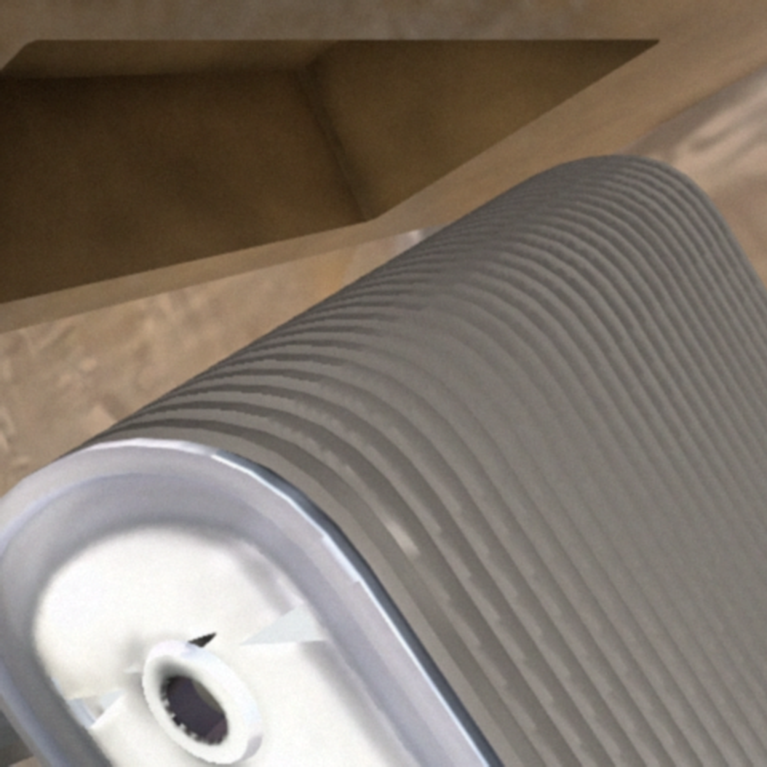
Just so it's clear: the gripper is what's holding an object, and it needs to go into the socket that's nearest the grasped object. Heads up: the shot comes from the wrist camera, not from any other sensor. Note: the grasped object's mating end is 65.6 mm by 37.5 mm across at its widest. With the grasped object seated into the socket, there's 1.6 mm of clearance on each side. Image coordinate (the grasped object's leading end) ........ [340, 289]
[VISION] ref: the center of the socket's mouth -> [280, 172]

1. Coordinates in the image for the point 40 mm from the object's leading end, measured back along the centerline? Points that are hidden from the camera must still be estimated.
[594, 680]
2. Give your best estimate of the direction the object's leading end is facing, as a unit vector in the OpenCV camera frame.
[-0.53, -0.84, -0.13]
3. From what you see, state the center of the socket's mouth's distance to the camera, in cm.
9.0 cm
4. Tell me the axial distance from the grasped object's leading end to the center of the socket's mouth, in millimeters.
10.0 mm
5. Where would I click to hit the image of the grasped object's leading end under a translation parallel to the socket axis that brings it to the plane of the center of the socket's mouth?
[287, 177]
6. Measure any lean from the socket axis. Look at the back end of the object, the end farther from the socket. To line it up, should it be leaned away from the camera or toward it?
Toward it
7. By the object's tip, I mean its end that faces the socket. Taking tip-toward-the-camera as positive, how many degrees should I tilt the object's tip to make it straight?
-5 degrees
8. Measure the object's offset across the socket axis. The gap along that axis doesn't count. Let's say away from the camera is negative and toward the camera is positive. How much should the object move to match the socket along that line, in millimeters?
+2.8 mm
